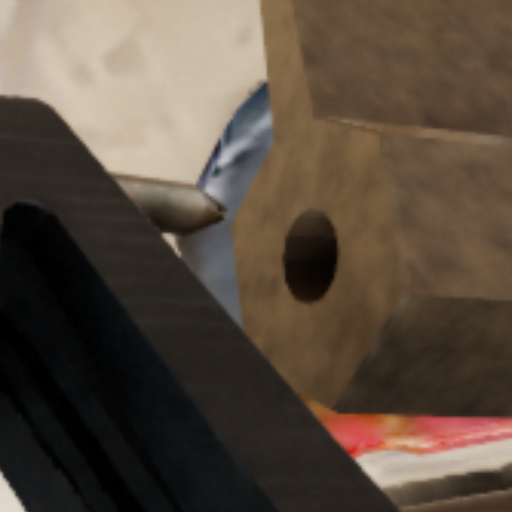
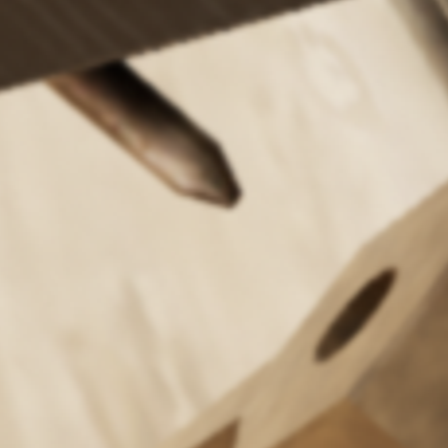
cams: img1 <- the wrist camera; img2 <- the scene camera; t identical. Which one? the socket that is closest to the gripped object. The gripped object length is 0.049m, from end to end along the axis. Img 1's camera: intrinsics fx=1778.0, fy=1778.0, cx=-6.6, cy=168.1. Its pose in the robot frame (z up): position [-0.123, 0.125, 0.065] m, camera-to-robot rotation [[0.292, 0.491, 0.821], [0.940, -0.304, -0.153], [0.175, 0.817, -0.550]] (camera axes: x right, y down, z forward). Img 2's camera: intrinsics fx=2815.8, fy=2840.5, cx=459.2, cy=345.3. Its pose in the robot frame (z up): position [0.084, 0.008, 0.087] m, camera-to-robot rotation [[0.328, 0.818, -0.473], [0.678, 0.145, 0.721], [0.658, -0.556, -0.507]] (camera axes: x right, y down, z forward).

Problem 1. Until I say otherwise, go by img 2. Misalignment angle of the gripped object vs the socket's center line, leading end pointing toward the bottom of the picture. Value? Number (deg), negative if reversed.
-1
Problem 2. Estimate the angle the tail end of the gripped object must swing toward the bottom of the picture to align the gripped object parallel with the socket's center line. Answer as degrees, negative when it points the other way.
-1
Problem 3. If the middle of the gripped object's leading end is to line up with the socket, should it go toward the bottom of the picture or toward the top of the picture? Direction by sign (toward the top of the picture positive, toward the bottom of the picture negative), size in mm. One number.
-0.5
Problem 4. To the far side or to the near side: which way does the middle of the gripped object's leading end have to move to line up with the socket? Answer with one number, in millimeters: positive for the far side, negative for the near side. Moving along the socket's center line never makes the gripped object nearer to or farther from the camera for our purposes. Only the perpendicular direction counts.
-3.2
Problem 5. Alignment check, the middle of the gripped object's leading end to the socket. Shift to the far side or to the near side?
Near side
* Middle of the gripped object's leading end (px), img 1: (222, 213)
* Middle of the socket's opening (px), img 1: (310, 256)
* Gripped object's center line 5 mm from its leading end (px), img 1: (164, 206)
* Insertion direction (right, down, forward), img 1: [0.91, 0.08, 0.41]
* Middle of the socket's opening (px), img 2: (354, 315)
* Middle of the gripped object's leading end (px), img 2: (237, 201)
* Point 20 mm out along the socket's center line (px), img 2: (98, 92)
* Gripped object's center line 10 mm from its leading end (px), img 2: (107, 92)
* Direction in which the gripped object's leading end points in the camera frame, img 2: [0.75, 0.63, 0.22]
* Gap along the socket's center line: 9.2 mm
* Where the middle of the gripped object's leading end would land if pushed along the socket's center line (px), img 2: (351, 301)
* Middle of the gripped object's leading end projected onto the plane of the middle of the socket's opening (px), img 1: (325, 221)
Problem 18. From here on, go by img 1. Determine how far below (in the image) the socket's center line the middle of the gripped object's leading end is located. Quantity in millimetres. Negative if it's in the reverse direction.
-2.8
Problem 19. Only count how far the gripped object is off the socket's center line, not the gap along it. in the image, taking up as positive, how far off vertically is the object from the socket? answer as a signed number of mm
+2.8 mm
